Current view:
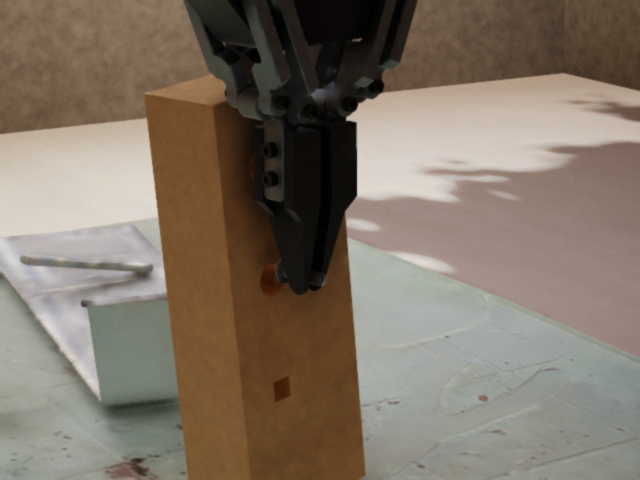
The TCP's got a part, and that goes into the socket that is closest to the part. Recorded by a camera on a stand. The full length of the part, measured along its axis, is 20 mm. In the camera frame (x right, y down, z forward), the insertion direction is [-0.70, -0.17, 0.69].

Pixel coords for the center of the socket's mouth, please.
(271, 280)

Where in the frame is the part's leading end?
(280, 269)

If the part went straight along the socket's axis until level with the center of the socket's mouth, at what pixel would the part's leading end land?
(270, 266)

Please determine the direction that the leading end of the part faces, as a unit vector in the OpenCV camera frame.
[-0.70, -0.17, 0.69]

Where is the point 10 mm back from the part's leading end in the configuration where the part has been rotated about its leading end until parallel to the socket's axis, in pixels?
(300, 274)

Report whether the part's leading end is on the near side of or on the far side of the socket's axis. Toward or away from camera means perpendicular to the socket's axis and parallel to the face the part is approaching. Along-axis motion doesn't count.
Near side
